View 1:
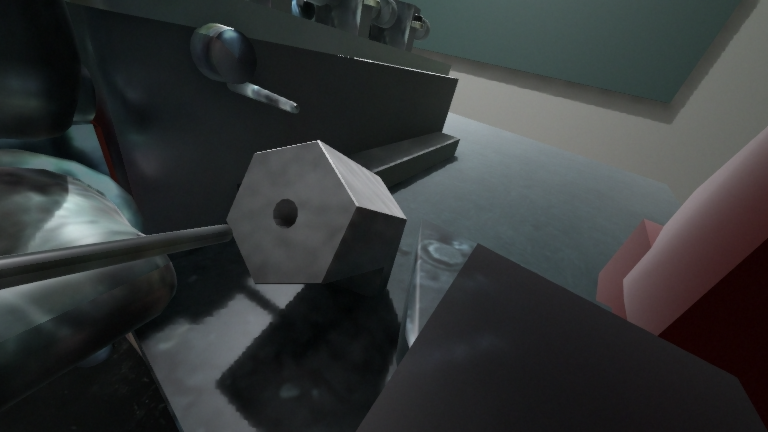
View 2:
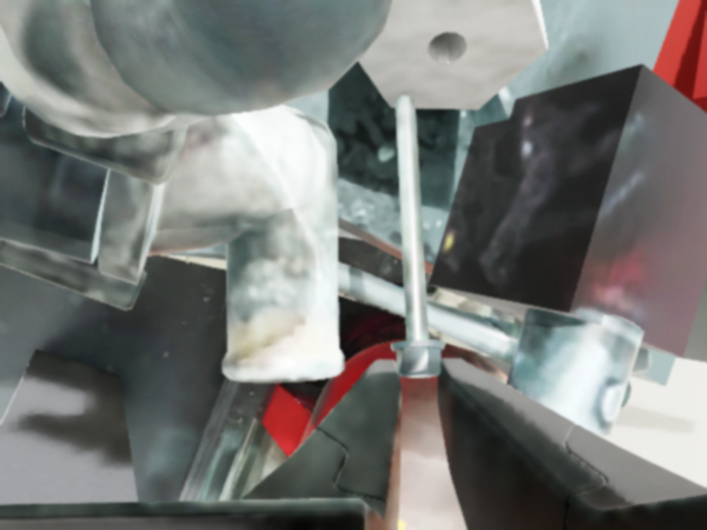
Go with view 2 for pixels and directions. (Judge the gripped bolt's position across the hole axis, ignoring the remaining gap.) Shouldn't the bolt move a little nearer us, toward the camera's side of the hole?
Yes
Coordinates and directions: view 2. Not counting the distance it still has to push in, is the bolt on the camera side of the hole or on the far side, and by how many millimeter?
On the far side, 3.4 mm.
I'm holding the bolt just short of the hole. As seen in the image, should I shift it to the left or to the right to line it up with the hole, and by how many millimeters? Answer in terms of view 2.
To the right, 9.9 mm
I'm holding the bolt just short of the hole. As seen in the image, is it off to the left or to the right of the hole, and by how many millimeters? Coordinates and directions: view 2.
To the left, 9.9 mm
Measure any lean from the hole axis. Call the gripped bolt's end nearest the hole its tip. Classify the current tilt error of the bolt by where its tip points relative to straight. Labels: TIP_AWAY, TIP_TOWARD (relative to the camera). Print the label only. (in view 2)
TIP_TOWARD
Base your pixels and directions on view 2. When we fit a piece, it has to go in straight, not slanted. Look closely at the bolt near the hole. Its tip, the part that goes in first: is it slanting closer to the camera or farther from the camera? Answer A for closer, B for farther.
A
